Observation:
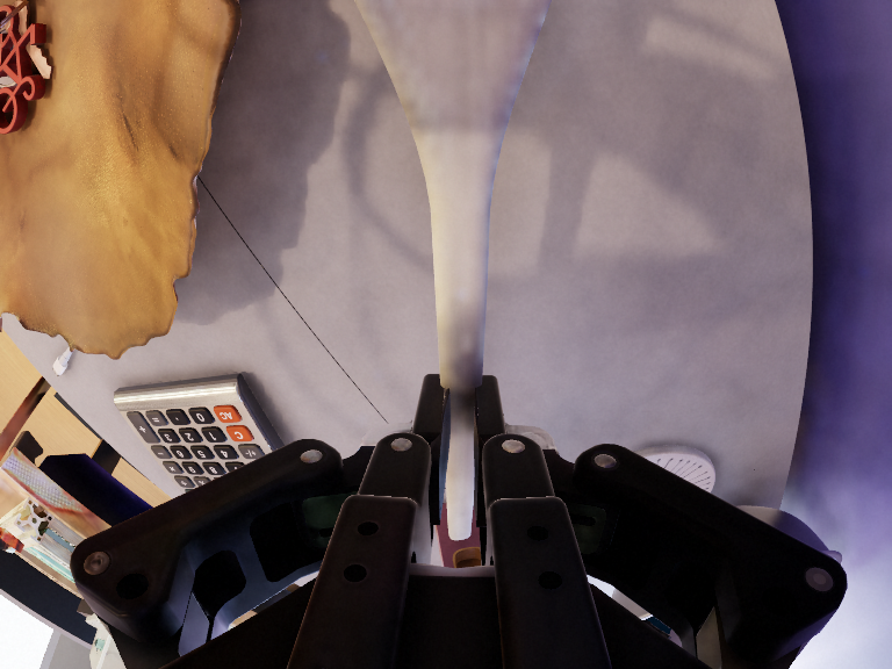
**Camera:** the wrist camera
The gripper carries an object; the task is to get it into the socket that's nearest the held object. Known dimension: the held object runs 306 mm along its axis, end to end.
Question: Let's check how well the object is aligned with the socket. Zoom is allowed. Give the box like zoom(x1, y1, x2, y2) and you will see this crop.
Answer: zoom(400, 460, 530, 590)
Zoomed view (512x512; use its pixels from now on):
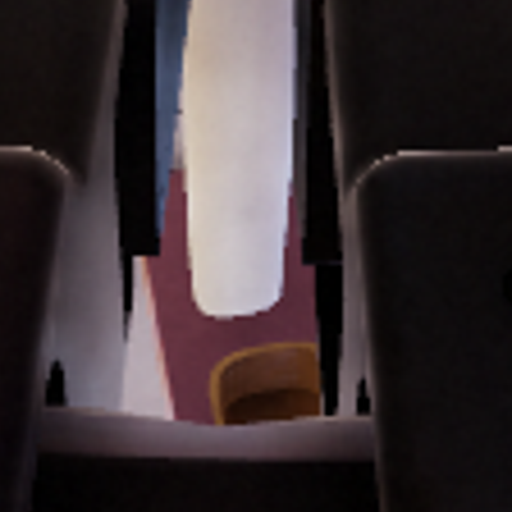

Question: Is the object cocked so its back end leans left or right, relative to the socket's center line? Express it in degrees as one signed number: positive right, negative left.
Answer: 1

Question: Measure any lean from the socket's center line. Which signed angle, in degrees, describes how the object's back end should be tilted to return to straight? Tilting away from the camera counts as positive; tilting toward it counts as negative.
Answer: +7°

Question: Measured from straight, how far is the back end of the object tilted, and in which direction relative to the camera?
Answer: 7°, toward the camera

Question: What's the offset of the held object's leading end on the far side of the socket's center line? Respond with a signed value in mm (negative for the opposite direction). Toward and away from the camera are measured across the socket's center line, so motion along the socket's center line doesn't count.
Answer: 3.0

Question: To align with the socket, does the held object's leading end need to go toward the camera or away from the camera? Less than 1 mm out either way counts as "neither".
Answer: toward
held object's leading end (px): [236, 286]
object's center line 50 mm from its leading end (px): [235, 117]
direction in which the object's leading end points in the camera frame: [0.03, 0.73, 0.69]
